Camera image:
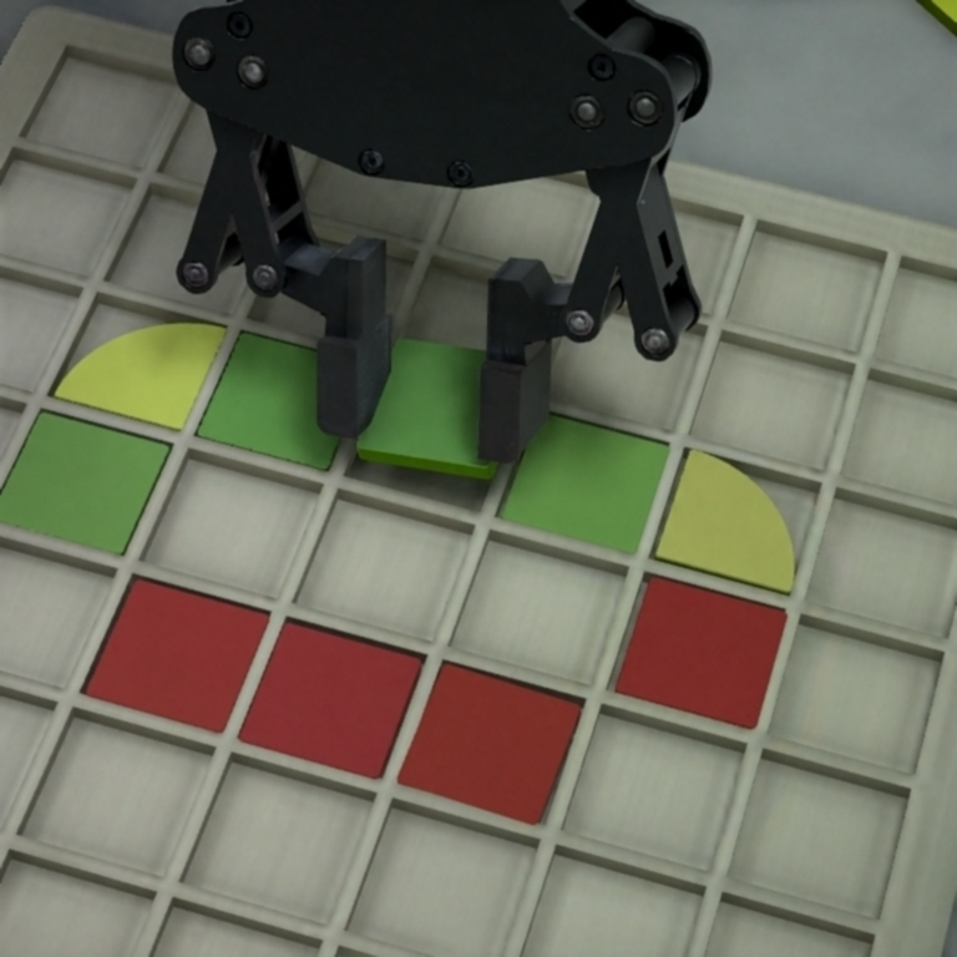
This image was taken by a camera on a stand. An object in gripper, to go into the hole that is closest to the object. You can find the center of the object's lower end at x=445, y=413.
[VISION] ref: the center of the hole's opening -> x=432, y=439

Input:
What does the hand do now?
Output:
Tilt the object's back end 11° right, pivoting on its leading end. Move the object 2 mm left and 1 mm away from the camera. Then guide it straight in.

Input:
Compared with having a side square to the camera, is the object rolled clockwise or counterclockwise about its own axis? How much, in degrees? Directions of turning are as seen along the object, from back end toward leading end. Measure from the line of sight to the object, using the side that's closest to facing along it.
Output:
clockwise, 29°

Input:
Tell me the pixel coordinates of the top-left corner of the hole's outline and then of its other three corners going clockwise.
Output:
x=386, y=367, x=521, y=402, x=480, y=513, x=342, y=476

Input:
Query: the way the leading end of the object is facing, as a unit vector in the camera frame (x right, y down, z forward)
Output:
[0.15, 0.58, 0.80]

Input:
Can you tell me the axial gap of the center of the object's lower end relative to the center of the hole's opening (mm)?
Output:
9 mm

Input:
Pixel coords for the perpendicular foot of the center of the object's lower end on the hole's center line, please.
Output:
x=433, y=409

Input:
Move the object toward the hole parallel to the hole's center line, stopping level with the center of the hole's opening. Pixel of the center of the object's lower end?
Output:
x=443, y=442

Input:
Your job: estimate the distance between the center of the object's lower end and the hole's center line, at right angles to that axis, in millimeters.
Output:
2 mm
